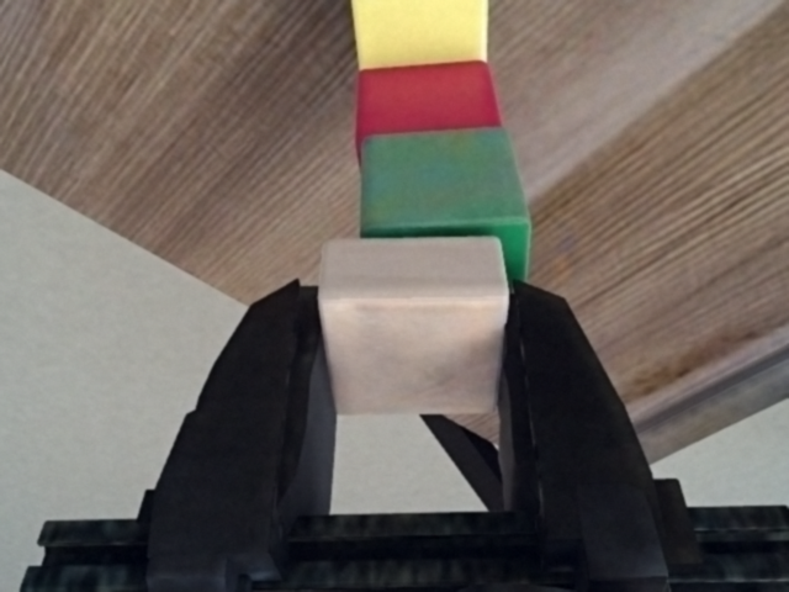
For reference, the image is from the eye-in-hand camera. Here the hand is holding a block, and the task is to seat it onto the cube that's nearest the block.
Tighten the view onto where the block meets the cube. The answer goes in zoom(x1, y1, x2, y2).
zoom(240, 90, 620, 470)
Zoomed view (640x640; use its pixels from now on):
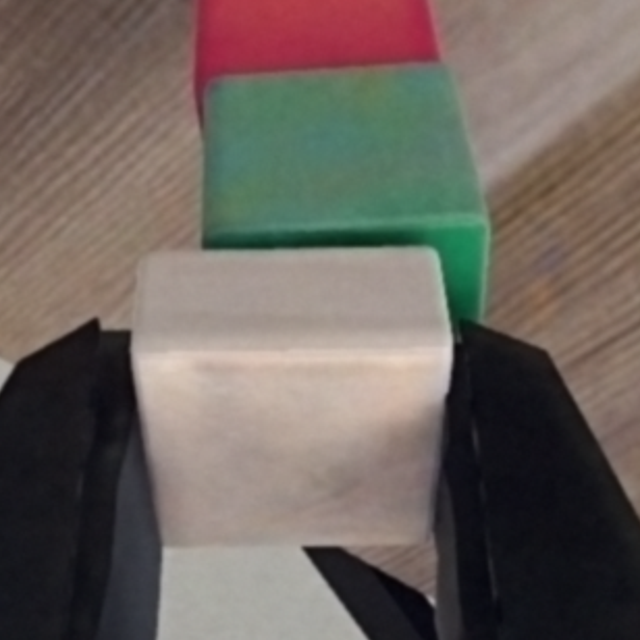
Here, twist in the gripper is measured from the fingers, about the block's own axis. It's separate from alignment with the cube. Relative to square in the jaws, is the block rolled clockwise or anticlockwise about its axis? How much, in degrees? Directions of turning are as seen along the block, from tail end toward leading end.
1° clockwise
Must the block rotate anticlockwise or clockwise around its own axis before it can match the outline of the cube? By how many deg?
2° anticlockwise
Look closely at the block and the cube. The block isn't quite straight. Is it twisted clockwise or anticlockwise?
clockwise
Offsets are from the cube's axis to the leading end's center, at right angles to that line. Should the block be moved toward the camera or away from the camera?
away from the camera
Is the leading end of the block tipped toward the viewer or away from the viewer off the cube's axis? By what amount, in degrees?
0°
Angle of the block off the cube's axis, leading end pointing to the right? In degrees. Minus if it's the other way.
0
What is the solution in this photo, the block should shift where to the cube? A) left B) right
B
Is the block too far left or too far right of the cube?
left
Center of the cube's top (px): (347,332)
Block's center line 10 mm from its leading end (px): (291,421)
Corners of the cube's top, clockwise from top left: (197,234), (494,217), (477,416), (224,428)
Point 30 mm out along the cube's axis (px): (365,563)
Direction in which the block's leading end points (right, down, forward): [0.01, -0.71, 0.71]
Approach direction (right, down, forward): [0.00, -0.71, 0.70]
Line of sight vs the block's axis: 45°
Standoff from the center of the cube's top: 2.9 mm
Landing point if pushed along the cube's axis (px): (289,331)
